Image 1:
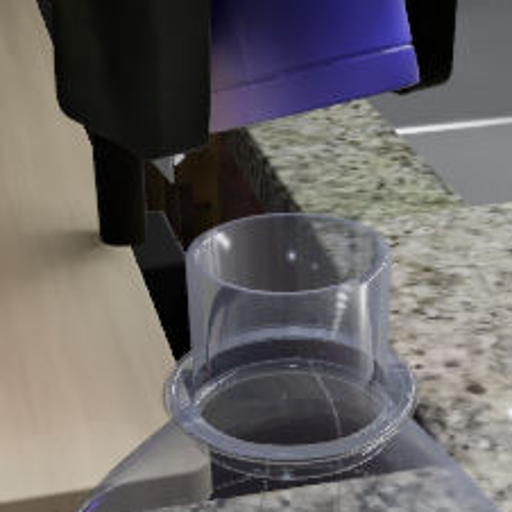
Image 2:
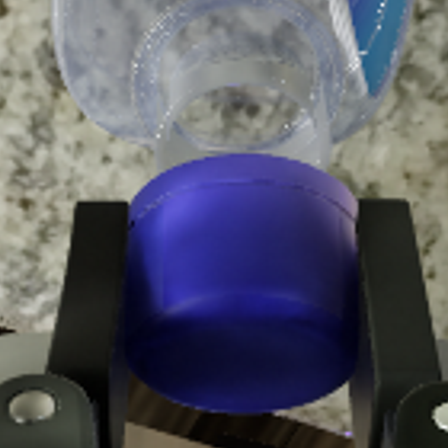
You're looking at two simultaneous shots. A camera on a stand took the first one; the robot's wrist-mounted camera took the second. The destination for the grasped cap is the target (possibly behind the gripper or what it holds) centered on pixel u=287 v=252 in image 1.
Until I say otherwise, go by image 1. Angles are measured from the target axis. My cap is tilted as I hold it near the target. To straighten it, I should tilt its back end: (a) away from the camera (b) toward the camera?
b
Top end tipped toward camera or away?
away
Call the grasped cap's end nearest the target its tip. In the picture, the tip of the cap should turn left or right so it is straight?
left
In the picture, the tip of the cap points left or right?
right
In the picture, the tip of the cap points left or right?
right
